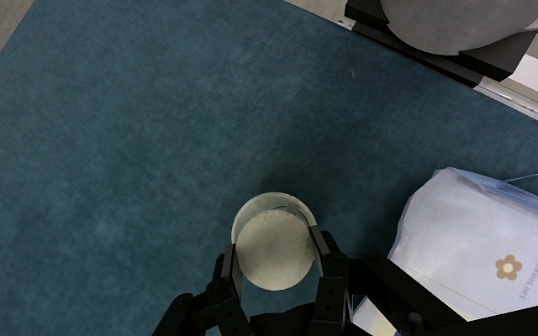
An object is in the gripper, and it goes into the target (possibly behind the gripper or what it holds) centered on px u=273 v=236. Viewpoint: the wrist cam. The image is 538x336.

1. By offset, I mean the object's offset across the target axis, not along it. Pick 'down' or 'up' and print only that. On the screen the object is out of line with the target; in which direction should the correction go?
up
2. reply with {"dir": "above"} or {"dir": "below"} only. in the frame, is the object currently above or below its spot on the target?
{"dir": "below"}
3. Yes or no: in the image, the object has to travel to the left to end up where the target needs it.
Yes
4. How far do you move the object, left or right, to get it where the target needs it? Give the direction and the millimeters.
3.4 mm left
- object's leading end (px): (274, 244)
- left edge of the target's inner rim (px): (234, 235)
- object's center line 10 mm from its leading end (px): (274, 247)
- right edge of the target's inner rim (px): (315, 237)
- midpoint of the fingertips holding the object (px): (274, 248)
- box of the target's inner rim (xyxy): [234, 196, 315, 279]
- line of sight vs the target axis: 11.7°
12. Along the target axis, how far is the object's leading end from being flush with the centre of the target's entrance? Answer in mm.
Hard to tell from nearly end-on: roughly 1 to 25 mm. A side view would settle it.
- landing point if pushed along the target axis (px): (277, 240)
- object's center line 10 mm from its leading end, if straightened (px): (272, 246)
